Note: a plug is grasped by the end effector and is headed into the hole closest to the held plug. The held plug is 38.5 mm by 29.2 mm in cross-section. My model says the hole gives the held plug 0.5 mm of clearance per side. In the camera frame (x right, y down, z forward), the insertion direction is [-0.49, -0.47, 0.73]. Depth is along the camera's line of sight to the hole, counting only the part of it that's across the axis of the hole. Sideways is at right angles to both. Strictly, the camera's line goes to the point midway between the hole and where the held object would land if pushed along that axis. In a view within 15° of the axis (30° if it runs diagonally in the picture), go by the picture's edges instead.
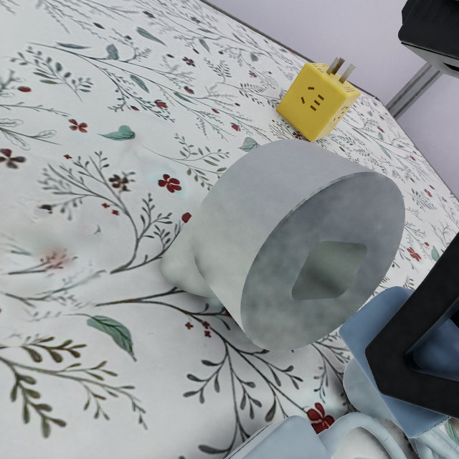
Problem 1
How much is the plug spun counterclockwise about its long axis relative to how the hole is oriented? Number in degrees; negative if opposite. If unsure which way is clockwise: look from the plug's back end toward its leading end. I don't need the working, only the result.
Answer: -10
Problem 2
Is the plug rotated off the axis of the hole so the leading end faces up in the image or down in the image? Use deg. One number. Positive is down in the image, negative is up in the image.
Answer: -13
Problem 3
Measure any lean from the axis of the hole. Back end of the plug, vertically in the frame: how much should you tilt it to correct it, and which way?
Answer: 13°, up
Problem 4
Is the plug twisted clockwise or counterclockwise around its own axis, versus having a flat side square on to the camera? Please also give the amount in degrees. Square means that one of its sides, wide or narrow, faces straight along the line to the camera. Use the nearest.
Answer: counterclockwise, 18°
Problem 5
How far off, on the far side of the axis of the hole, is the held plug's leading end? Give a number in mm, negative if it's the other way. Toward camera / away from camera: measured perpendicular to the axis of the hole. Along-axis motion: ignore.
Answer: 0.2
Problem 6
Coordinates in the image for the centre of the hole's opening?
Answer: (331, 271)
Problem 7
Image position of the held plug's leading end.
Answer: (381, 311)
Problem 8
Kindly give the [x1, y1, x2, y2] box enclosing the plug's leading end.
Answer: [329, 281, 429, 333]
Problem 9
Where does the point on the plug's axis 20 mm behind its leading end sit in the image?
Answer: (418, 357)
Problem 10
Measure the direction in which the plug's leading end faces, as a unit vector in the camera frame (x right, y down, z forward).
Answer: [-0.38, -0.68, 0.63]
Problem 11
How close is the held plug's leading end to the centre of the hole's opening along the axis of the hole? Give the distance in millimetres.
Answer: 27.7 mm
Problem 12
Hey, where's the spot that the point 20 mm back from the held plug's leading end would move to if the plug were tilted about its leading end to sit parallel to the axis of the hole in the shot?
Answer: (428, 348)
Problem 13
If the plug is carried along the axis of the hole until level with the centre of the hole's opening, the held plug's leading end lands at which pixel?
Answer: (331, 271)
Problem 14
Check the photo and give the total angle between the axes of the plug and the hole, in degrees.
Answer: 14°
